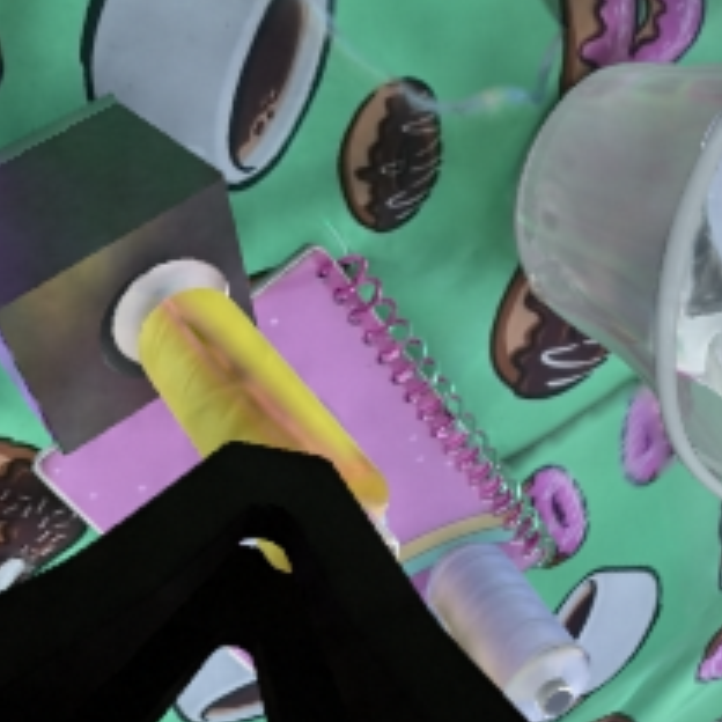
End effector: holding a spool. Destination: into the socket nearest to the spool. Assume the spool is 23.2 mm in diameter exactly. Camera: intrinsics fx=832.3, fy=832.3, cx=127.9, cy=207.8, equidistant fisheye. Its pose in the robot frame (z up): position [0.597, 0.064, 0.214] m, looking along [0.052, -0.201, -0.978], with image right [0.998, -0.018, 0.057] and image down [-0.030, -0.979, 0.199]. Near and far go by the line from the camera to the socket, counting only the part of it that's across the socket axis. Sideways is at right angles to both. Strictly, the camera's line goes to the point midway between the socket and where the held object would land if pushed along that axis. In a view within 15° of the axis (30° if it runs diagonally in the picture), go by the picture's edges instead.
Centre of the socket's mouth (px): [161, 319]
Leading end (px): [170, 312]
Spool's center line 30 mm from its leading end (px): [248, 415]
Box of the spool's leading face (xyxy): [111, 256, 227, 363]
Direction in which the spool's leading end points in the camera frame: [-0.36, -0.44, 0.82]
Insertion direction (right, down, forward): [-0.49, -0.43, 0.76]
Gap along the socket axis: 5.8 mm
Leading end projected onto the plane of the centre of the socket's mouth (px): [154, 296]

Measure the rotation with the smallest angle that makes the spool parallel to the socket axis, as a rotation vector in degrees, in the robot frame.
[1, 8, 2]

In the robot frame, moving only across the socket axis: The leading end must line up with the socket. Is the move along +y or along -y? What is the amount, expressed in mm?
-y, 5.6 mm

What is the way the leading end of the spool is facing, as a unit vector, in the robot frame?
[-0.31, 0.27, -0.91]

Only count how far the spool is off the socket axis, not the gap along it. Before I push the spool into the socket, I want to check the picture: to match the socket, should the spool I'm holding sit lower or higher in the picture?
lower

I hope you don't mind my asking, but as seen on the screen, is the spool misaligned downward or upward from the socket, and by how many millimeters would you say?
Upward, 2.2 mm

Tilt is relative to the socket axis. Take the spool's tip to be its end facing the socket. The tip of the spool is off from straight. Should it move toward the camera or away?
toward

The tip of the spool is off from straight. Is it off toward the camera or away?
away

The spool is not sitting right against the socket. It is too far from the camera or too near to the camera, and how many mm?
Too near to the camera, by 5.9 mm.

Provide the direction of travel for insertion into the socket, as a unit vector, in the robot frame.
[-0.44, 0.27, -0.86]
